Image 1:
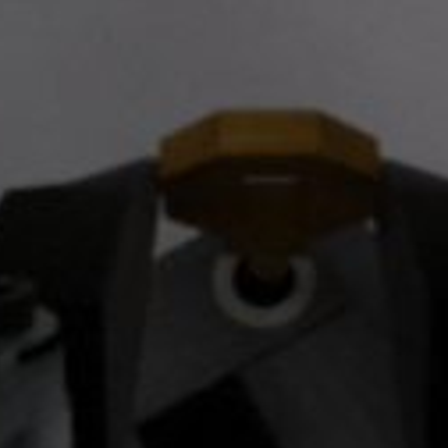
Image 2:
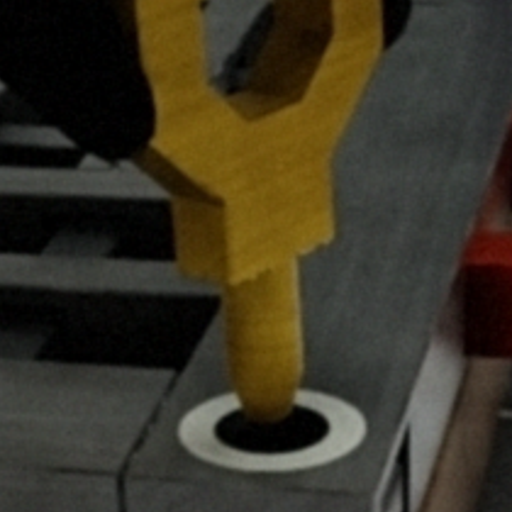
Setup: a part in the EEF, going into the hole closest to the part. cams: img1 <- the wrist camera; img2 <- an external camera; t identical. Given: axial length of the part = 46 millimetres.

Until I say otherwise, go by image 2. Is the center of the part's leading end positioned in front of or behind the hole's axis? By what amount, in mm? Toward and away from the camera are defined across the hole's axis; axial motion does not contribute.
1 mm in front
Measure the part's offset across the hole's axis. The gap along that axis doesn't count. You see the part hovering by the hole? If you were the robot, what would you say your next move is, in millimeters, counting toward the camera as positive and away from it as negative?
-1 mm
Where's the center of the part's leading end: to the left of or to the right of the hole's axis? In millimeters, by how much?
0 mm
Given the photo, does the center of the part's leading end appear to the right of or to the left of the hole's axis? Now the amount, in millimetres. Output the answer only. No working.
0 mm
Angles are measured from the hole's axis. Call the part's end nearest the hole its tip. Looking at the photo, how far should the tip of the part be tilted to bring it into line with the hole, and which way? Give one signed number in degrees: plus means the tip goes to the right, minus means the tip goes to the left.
-3°
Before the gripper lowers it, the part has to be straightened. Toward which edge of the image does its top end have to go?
Right
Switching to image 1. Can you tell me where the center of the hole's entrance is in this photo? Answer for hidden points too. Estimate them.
(264, 278)
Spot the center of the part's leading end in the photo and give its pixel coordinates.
(269, 271)
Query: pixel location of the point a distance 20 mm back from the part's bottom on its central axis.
(269, 218)
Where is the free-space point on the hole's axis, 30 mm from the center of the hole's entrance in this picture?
(258, 186)
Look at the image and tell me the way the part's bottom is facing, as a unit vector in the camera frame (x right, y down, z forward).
[-0.01, 0.50, 0.86]
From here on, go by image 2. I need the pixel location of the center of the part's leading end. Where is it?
(268, 415)
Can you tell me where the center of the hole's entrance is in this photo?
(271, 428)
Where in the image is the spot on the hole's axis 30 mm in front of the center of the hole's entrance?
(264, 65)
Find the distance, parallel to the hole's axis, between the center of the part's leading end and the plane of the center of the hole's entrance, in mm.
2 mm
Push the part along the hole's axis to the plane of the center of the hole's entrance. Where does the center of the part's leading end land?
(268, 433)
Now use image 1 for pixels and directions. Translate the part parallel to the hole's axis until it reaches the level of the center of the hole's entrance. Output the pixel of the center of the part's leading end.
(269, 275)
